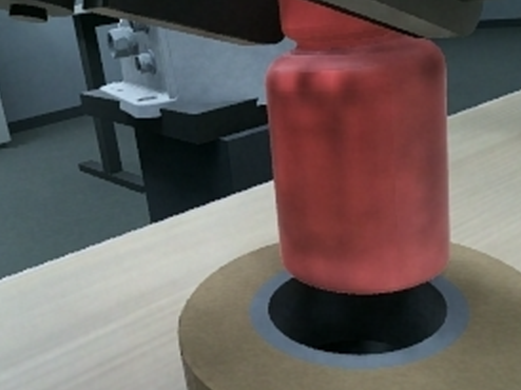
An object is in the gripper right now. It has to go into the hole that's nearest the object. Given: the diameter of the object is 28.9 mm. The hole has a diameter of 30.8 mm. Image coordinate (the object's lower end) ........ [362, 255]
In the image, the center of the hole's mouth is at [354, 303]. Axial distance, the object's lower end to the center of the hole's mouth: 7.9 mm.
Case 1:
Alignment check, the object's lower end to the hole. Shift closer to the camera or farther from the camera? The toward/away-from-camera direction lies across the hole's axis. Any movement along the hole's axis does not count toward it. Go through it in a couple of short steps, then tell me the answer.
Lower end at [362, 255], hole at [354, 303]
Gap along the axis ≈ 7.9 mm
Pushed straight in, it lands at [364, 294]
Its miss has a component of 8.5 px farther from the camera
Scale that way ≈ 2.84 px/mm
Offset = 8.5 / 2.84 = 3.0 mm
Answer: Closer

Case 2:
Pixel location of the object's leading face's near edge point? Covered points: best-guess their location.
[365, 296]

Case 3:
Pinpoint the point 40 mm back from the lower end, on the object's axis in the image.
[348, 25]

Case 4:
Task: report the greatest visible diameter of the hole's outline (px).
179 px

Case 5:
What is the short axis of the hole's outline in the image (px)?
91 px

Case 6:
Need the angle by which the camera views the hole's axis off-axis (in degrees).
59°

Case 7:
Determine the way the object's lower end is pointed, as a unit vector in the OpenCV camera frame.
[0.14, 0.94, 0.31]

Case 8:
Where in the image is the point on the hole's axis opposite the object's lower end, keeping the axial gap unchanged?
[351, 263]

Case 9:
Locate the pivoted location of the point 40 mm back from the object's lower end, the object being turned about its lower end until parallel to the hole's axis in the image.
[349, 25]
